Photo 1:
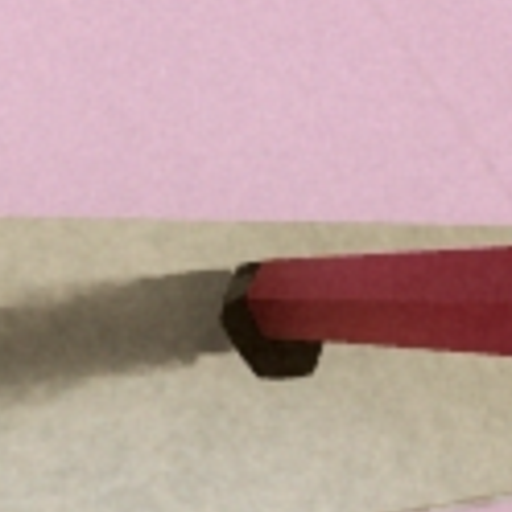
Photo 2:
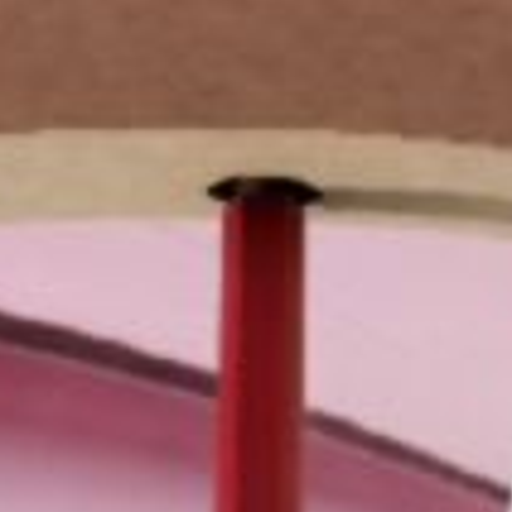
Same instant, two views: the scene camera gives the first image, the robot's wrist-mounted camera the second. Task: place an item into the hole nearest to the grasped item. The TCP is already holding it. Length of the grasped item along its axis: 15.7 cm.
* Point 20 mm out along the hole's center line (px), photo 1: [395, 249]
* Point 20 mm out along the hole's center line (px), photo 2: [261, 354]
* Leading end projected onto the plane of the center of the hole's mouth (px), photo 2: [263, 197]
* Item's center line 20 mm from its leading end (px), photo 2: [261, 353]
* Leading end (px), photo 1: [283, 297]

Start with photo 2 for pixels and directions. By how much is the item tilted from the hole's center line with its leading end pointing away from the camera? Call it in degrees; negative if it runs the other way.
17.8
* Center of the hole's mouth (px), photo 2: [265, 193]

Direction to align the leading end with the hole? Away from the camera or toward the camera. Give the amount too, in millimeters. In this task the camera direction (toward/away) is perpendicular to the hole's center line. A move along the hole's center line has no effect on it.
1.6 mm toward
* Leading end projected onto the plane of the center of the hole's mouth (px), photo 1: [274, 303]
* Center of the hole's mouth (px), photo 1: [275, 318]
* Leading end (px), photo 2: [263, 211]

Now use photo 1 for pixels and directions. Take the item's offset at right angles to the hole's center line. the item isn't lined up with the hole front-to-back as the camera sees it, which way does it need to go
forward, toward the camera

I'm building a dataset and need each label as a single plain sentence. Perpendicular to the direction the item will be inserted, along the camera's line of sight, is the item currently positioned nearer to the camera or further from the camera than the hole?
It is positioned further from the camera.
